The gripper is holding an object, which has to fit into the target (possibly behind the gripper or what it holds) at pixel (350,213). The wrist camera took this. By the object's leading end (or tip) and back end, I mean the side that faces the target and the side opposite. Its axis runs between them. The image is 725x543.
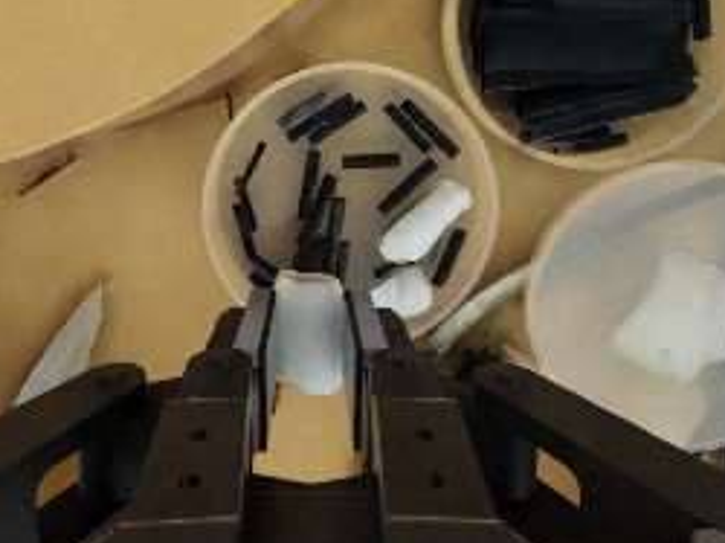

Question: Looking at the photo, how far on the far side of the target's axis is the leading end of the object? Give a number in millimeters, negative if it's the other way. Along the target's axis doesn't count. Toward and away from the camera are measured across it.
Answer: +22
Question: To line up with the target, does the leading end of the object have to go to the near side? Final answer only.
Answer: yes
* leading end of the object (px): x=309, y=326
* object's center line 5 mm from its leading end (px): x=309, y=334
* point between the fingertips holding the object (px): x=310, y=336
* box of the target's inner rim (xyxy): [207, 68, 493, 347]
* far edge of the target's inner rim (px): x=365, y=347
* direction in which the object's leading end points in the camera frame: [-0.02, -0.15, 0.99]
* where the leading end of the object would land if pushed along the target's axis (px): x=309, y=287
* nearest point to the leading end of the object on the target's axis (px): x=358, y=239
